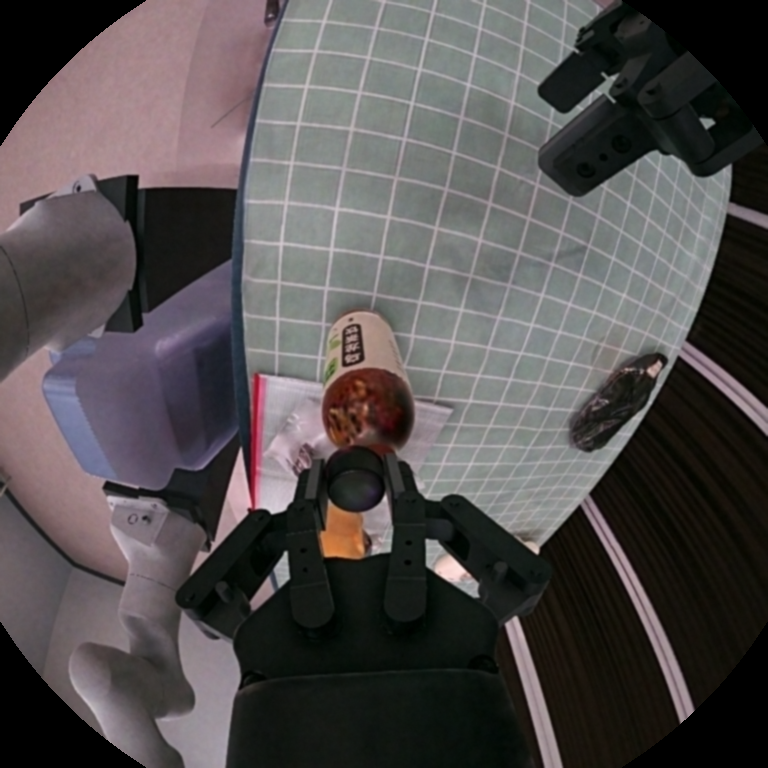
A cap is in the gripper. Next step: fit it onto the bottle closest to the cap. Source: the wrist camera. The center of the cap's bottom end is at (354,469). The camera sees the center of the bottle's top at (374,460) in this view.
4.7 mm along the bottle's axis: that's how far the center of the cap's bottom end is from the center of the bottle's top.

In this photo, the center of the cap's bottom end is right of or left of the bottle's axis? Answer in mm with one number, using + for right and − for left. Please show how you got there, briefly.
Leading end at (354,469), bottle at (374,460)
Gap along the axis ≈ 4.7 mm
Pushed straight on, it lands at (354,463)
Its miss has a component of 20.0 px left
Scale that way ≈ 1.73 px/mm
Offset = 20.0 / 1.73 = 11.6 mm
So: -11.6
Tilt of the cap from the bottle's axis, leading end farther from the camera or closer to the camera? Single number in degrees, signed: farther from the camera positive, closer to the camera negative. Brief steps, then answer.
If it were straight, the cap would be seen about 49° from end-on
It's seen about 35° from end-on
Its tail end leans 49 - 35 = 14° closer to the camera, so its leading end points farther from the camera
So: 14
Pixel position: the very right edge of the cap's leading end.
(384,467)
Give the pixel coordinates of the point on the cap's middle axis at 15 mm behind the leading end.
(356,486)
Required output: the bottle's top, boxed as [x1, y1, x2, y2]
[351, 444, 397, 474]
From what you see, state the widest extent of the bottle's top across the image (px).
46
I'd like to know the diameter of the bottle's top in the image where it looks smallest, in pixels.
31
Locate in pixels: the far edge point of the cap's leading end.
(357,492)
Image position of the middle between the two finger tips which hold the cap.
(355,475)
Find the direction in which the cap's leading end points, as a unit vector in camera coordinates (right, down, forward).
[-0.12, -0.33, 0.93]
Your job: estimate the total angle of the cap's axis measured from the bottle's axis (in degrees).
14
